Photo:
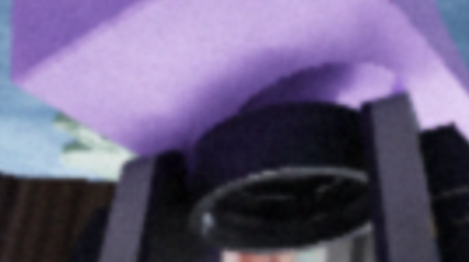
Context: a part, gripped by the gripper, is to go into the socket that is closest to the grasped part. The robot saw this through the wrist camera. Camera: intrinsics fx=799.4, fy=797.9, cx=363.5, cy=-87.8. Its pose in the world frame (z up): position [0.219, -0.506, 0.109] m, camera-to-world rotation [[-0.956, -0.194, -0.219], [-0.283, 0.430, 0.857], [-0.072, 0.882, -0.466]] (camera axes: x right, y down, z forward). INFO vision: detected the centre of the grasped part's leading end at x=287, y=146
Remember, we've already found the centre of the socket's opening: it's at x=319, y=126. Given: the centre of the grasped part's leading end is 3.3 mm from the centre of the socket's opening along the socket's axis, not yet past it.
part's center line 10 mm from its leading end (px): x=293, y=212
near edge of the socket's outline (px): x=303, y=69
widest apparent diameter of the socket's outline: 195 px
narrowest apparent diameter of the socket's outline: 108 px
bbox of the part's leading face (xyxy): [187, 95, 384, 189]
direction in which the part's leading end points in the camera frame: [-0.14, -0.73, 0.67]
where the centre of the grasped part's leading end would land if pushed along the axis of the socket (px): x=282, y=128
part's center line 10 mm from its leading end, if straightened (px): x=304, y=206
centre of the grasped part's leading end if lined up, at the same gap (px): x=324, y=144

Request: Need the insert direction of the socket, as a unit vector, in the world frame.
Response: [0.25, 0.43, -0.87]

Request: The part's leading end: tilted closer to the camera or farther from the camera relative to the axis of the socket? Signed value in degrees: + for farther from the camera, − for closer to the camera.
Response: -5

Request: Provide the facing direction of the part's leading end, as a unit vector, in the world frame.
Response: [0.13, 0.30, -0.95]

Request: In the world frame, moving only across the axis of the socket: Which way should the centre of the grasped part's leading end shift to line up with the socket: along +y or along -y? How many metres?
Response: 0.0010 m +y

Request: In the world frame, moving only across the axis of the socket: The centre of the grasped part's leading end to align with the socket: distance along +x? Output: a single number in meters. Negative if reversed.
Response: -0.0058

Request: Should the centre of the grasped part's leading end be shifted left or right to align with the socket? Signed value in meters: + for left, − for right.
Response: -0.0054

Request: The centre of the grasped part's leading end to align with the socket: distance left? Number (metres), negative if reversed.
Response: -0.0054

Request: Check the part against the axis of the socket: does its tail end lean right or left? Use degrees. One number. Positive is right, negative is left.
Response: -10

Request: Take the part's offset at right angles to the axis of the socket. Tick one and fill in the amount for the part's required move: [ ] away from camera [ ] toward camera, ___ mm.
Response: Away from camera, 2.8 mm

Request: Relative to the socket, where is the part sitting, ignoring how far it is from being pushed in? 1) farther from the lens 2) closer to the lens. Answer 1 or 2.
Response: 2
